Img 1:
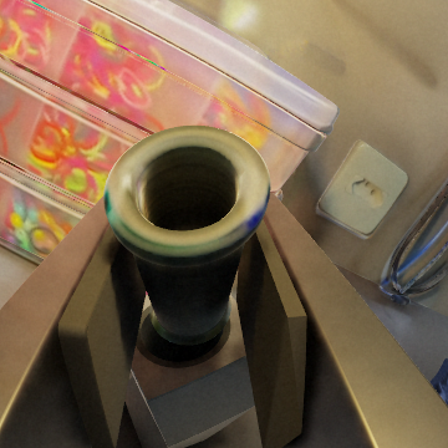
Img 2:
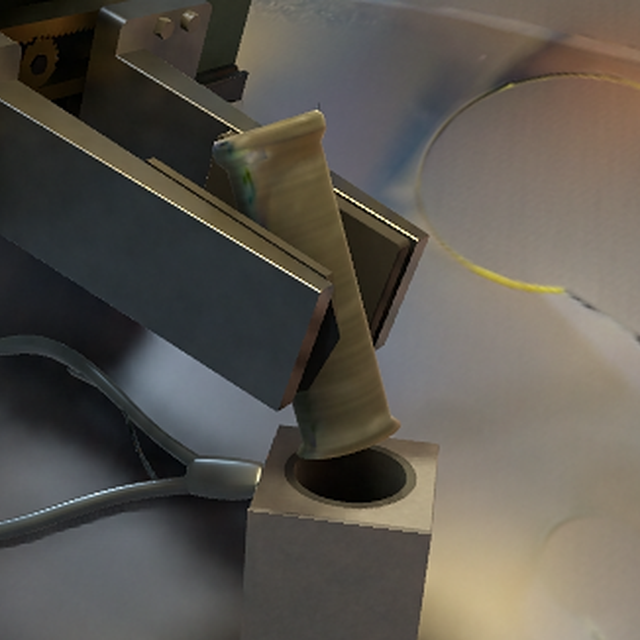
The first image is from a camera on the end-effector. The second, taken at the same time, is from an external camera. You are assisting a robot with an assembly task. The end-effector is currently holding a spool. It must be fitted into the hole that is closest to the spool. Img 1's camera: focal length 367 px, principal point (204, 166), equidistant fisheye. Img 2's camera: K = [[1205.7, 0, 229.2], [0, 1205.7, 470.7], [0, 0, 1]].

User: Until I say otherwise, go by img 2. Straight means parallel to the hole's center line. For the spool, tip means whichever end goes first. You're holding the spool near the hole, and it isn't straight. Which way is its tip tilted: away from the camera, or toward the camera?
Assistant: toward
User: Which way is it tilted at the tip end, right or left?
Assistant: right
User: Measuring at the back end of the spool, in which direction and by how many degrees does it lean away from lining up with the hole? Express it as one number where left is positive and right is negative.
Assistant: +21°
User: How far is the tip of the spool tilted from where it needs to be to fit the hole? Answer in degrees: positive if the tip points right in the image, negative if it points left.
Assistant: +21°
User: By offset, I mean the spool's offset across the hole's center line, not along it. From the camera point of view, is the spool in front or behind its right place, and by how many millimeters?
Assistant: In front, 2.7 mm
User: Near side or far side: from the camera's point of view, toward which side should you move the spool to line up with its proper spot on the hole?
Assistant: Far side
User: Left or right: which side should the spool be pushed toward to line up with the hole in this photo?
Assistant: right
